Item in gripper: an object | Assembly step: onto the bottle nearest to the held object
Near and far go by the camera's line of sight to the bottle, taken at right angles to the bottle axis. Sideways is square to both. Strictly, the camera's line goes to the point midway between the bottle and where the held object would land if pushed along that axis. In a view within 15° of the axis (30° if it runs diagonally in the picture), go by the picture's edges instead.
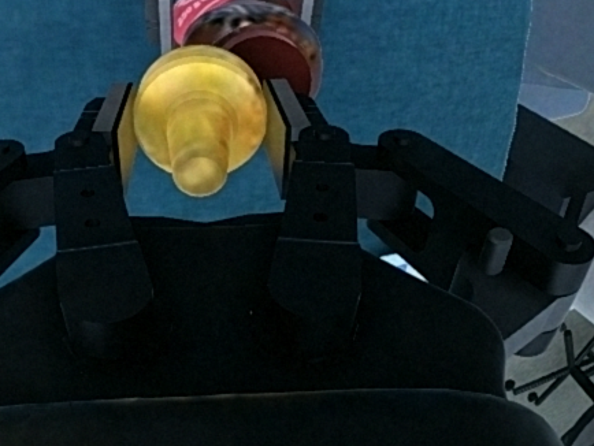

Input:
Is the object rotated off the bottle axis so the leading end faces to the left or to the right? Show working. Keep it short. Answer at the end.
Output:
Leading end at (199, 104)
30 mm back along its center line: (200, 143)
If it were straight, that would be at (206, 144)
The difference has a component of 5.9 px to the left
At about 3.64 px/mm, that's 5.9 / 3.64 = 1.6 mm
Its back end leans asin(1.6 / 30) = 3° that way, so its leading end points to the right
Final answer: Right
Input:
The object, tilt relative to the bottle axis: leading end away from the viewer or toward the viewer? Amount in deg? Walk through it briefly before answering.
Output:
If it were straight, the object would be seen about 22° from end-on
It's seen about 21° from end-on
Its back end leans 22 - 21 = 1° toward the viewer, so its leading end points away from the viewer
Final answer: 1 deg away
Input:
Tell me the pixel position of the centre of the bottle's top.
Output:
(262, 85)
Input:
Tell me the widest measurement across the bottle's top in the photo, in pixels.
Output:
102
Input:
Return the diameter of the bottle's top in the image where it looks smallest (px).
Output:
92
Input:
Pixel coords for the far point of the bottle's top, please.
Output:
(277, 128)
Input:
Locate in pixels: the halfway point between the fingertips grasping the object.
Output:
(200, 116)
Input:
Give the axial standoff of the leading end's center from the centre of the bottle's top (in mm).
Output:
12.5
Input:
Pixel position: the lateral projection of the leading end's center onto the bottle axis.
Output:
(269, 97)
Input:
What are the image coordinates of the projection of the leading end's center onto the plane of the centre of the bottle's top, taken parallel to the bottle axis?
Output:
(197, 92)
